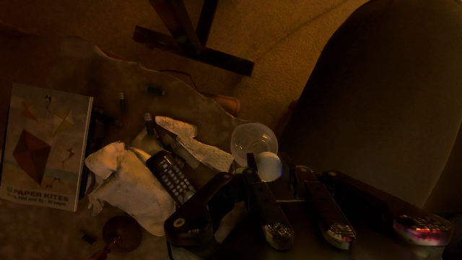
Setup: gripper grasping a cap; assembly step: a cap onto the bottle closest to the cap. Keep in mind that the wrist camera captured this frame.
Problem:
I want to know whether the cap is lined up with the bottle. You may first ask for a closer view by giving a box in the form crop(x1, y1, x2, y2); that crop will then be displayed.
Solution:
crop(210, 130, 310, 230)
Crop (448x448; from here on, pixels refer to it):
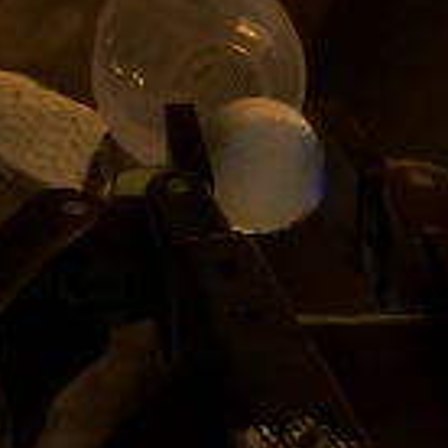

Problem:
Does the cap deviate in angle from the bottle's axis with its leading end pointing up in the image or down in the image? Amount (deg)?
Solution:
up, 13°

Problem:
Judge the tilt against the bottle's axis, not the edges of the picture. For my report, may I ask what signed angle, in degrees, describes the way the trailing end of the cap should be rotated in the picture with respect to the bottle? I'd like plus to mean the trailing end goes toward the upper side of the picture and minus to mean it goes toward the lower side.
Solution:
+13°

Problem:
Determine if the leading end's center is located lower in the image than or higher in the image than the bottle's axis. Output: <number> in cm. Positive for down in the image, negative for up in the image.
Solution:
1.10
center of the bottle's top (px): [224, 101]
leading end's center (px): [254, 155]
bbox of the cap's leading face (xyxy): [191, 97, 317, 211]
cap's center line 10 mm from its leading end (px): [262, 177]
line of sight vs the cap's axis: 29°
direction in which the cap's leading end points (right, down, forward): [0.02, -0.26, 0.97]
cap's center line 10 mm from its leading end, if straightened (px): [264, 167]
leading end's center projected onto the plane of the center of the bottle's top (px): [245, 145]
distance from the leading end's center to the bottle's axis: 1.21 cm
